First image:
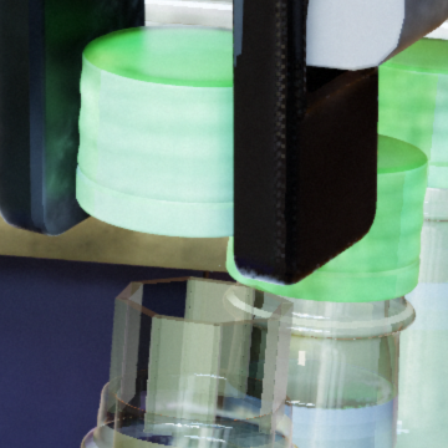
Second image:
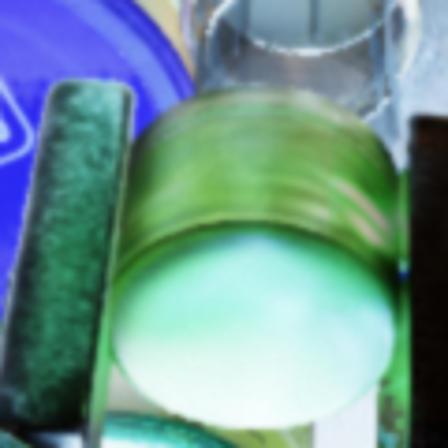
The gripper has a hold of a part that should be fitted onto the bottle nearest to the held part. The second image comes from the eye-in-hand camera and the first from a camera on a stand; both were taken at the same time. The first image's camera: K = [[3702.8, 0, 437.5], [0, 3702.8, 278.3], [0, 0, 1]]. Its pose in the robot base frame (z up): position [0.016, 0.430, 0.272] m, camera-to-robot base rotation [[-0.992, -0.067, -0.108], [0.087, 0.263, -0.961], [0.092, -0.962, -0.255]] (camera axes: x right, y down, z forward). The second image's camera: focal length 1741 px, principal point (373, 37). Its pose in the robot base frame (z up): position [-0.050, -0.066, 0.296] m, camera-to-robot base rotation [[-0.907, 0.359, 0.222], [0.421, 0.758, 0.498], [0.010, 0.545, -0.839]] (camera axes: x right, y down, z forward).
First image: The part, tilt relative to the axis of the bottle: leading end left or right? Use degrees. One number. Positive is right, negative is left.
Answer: 2
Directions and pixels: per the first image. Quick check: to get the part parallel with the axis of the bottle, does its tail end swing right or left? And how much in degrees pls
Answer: 2 degrees right
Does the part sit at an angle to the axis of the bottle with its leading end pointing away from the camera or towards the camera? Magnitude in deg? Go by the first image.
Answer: 4 degrees away
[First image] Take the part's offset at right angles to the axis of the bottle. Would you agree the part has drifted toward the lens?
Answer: No
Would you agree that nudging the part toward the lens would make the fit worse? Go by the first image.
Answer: No
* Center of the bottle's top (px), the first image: (205, 300)
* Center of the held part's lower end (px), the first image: (189, 202)
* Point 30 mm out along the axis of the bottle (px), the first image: (225, 44)
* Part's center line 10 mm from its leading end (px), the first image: (192, 118)
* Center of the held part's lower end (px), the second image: (260, 191)
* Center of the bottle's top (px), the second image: (296, 121)
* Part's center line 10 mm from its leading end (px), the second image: (255, 268)
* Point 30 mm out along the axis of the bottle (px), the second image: (286, 334)
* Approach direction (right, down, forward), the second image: [-0.01, -0.54, 0.84]
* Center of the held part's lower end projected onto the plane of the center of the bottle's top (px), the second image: (265, 120)
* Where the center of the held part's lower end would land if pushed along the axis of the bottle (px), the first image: (181, 296)
